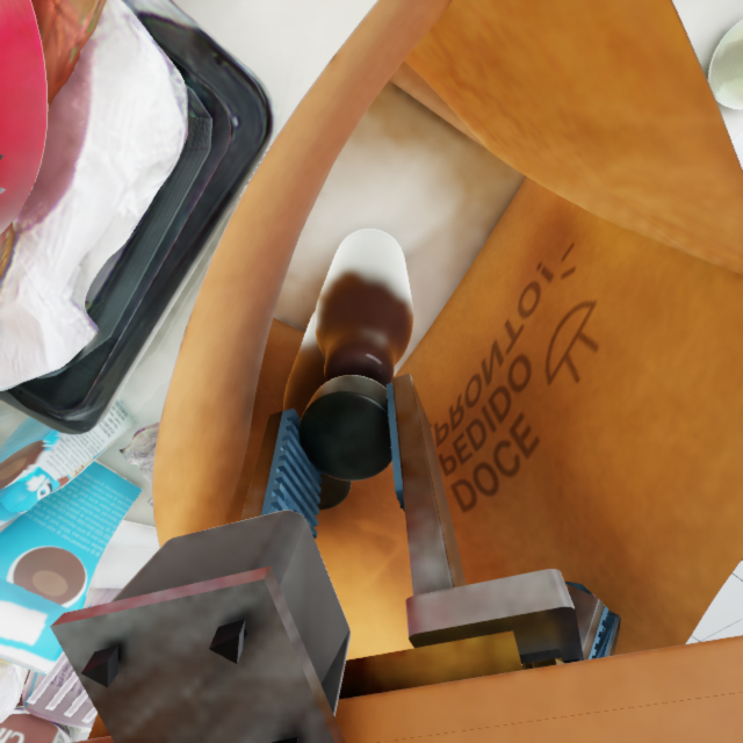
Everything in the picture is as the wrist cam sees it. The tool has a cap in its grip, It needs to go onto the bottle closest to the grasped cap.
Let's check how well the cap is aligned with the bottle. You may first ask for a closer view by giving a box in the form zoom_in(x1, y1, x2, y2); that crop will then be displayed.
zoom_in(280, 310, 460, 490)
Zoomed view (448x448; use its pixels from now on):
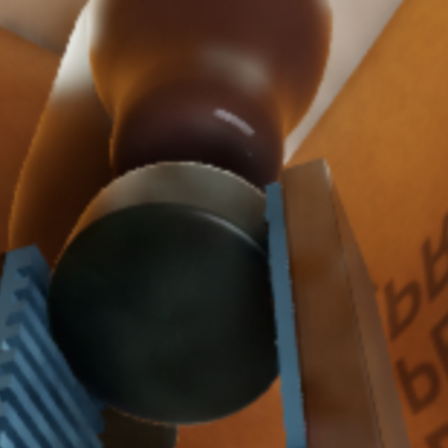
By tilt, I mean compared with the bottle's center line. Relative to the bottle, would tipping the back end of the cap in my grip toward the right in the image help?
Yes
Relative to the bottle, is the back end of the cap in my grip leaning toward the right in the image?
No
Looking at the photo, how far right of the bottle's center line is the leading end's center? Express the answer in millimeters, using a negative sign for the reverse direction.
0
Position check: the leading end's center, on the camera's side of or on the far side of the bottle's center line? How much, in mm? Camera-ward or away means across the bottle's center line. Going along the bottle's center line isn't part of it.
3 mm to the far side
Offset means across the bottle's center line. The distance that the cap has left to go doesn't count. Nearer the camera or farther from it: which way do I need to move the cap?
Nearer the camera.
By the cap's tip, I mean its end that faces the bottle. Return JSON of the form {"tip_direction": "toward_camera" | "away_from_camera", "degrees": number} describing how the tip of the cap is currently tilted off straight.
{"tip_direction": "away_from_camera", "degrees": 6}
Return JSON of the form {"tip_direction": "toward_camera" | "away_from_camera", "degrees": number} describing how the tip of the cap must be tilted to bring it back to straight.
{"tip_direction": "toward_camera", "degrees": 6}
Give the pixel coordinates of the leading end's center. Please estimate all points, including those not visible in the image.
(185, 267)
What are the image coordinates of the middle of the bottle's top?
(195, 183)
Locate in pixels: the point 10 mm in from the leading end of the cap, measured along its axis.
(174, 303)
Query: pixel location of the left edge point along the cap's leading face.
(72, 252)
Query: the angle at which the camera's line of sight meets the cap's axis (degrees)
28
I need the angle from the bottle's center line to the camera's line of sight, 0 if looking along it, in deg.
30
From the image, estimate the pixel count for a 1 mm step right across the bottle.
6.7
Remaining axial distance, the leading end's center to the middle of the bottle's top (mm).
18 mm
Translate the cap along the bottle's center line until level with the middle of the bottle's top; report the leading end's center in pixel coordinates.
(191, 201)
